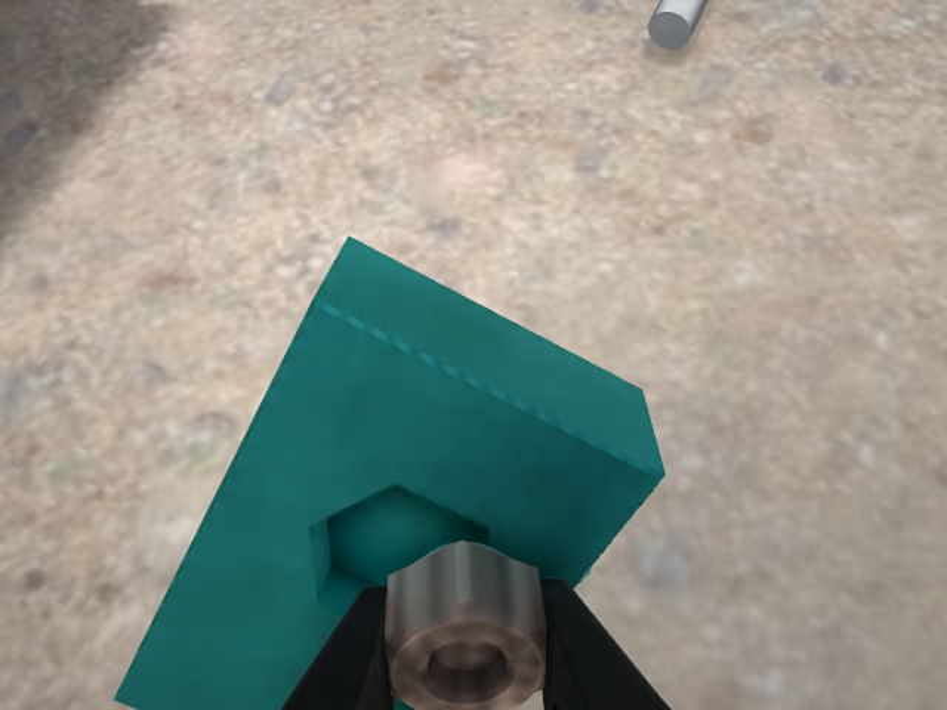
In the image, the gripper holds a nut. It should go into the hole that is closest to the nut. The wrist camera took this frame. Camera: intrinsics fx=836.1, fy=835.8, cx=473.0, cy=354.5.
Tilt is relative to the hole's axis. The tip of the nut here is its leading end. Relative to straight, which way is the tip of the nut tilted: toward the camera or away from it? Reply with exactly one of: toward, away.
toward
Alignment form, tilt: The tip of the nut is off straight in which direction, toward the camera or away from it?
The tip is off straight by 4° toward the camera.
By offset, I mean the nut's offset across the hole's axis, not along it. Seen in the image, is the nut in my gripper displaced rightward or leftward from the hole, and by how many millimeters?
Rightward, 8.7 mm
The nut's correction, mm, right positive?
-8.7 mm
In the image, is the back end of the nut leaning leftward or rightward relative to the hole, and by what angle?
Rightward, 6°
